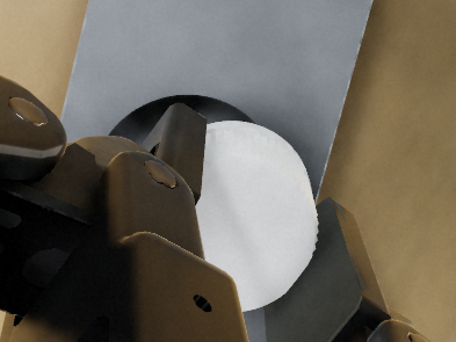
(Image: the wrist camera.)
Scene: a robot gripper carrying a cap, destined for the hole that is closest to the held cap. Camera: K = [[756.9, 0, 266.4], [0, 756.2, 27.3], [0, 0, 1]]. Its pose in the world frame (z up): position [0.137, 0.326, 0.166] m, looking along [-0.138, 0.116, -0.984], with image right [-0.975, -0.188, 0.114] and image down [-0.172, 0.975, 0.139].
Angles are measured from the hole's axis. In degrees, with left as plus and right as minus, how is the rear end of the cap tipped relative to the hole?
+3°

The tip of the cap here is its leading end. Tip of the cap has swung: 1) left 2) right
2

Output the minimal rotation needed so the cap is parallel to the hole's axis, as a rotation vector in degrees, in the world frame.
[3, -2, 0]

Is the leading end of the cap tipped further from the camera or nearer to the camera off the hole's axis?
Nearer

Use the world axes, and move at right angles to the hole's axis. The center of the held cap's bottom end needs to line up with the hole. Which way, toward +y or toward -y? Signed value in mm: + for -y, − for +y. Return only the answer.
0.4

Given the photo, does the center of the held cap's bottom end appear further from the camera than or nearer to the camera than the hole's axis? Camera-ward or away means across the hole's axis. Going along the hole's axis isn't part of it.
Further

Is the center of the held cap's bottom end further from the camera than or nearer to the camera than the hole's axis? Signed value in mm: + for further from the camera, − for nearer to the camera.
2.9

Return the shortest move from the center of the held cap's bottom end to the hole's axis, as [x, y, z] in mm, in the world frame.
[8.8, -0.4, 0.0]
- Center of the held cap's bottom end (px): (230,197)
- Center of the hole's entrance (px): (186,185)
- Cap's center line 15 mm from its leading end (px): (232,231)
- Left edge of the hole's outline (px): (92,197)
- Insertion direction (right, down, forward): [-0.11, -0.14, 0.98]
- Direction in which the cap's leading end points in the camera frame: [-0.06, -0.18, 0.98]
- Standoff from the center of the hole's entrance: 1.8 mm
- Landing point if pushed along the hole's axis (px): (230,194)
